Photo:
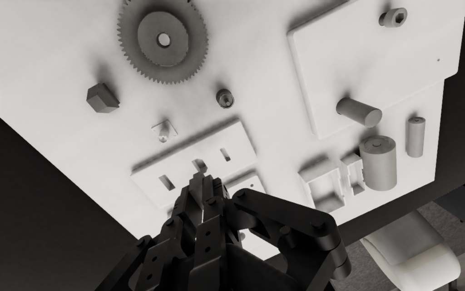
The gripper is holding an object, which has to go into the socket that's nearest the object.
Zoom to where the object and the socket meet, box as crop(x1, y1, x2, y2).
crop(160, 110, 260, 210)
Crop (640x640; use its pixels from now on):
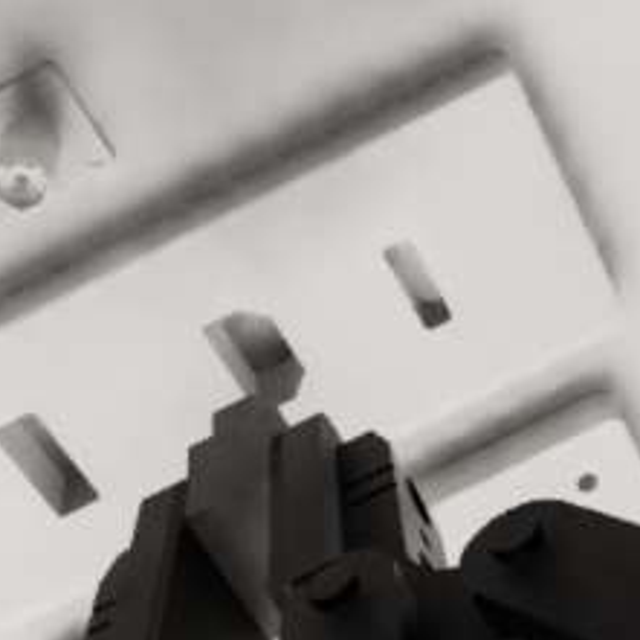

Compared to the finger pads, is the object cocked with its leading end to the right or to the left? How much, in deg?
0 degrees

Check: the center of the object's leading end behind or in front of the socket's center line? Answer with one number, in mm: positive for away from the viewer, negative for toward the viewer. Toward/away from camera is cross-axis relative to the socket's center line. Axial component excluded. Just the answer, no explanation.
-1.7

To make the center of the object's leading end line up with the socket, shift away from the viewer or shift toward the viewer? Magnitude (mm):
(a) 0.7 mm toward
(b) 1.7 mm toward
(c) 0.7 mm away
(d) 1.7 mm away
d

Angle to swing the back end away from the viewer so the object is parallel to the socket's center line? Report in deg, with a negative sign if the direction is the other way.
5

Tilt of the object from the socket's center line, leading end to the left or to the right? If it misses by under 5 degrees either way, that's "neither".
neither
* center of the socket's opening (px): (258, 359)
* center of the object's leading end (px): (267, 445)
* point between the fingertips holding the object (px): (272, 541)
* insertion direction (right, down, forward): [-0.19, -0.45, 0.87]
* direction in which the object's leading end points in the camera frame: [-0.16, -0.38, 0.91]
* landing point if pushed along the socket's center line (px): (258, 349)
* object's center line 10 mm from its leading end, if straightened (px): (272, 491)
